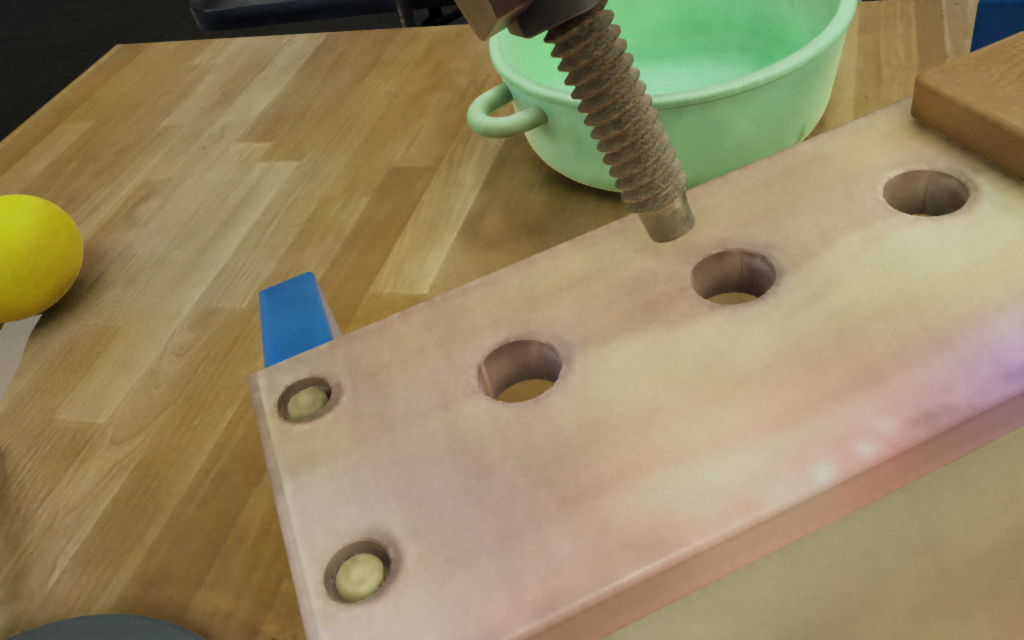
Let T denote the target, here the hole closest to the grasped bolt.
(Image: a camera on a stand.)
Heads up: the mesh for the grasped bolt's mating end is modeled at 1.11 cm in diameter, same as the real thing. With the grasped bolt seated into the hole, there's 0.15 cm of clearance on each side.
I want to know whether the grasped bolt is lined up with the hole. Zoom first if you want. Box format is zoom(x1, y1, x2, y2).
zoom(520, 30, 870, 380)
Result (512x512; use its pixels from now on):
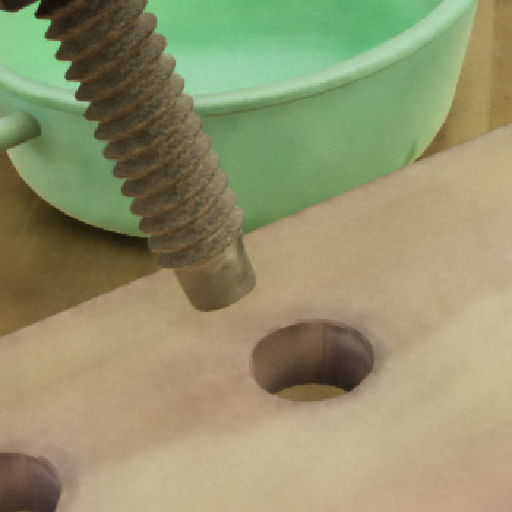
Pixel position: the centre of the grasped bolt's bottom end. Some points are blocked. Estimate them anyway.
(225,293)
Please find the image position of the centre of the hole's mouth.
(309,358)
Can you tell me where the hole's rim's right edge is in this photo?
(372,354)
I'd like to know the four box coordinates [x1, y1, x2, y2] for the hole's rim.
[249, 320, 371, 400]
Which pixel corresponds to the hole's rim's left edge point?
(248,362)
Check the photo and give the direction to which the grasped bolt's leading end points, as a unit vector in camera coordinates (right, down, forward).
[0.47, 0.77, 0.43]
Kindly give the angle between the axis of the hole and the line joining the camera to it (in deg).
48.5
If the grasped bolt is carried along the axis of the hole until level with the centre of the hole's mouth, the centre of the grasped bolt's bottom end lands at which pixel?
(229,343)
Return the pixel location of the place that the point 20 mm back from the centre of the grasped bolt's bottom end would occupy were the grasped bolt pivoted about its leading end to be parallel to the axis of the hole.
(212,147)
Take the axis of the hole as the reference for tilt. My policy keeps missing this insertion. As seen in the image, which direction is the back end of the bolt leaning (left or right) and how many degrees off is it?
Left, 18.4 degrees
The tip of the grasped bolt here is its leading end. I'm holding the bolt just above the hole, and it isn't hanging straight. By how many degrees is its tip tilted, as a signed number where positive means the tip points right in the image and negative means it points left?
18.4°
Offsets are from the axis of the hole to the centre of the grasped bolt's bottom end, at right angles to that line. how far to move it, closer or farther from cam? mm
closer, 3.8 mm
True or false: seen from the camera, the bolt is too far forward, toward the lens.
False
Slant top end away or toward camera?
toward
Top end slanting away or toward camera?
away
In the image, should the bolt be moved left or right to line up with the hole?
Right
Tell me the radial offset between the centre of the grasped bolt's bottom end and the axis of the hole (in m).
0.0100
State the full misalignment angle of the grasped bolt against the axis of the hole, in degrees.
21.2
